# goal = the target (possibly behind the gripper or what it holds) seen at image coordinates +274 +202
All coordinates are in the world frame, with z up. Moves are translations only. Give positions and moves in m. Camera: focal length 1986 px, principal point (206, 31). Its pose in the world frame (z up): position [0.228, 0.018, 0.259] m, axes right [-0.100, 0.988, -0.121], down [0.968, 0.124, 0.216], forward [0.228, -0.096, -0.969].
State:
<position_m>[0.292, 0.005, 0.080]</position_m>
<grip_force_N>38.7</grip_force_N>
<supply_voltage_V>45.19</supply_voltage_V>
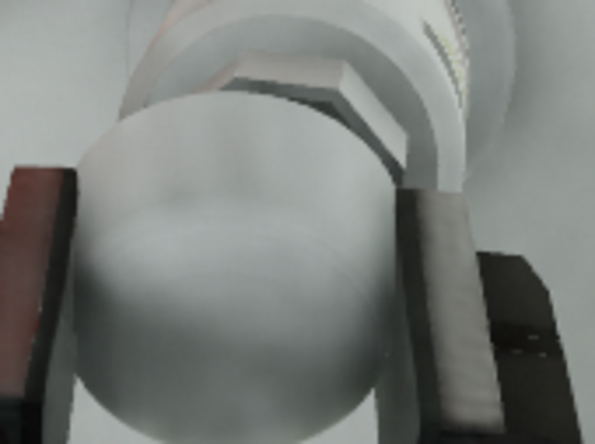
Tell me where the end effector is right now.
[0.292, 0.005, 0.080]
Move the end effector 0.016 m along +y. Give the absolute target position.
[0.292, 0.021, 0.080]
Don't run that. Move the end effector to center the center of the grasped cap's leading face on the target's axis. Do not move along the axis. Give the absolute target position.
[0.292, 0.008, 0.080]
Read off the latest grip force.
38.7 N
